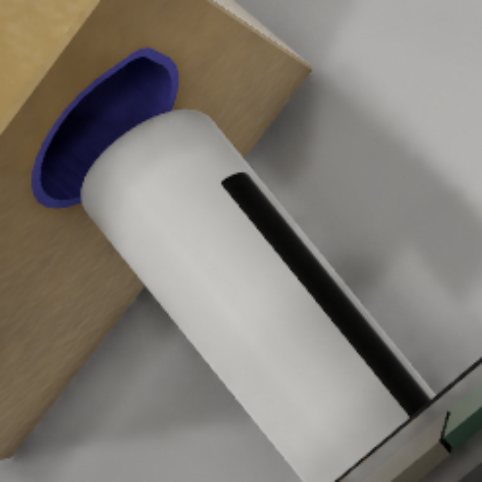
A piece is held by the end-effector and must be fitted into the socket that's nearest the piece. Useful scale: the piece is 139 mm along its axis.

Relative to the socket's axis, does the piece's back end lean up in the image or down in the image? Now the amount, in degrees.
down, 10 deg
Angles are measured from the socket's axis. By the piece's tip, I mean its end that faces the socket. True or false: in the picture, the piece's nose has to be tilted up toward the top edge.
False
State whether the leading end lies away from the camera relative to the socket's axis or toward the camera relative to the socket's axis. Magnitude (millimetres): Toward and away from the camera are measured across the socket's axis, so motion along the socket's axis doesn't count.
away, 3.6 mm
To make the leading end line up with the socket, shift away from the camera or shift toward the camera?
toward
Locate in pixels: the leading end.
(140, 154)
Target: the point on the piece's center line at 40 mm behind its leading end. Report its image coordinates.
(368, 435)
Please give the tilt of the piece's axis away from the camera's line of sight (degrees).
68 deg
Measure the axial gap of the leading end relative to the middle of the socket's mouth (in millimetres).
2.8 mm
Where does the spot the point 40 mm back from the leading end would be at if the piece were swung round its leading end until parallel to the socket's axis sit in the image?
(416, 389)
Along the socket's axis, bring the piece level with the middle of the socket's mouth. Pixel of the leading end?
(121, 138)
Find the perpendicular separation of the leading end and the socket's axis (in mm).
3.6 mm
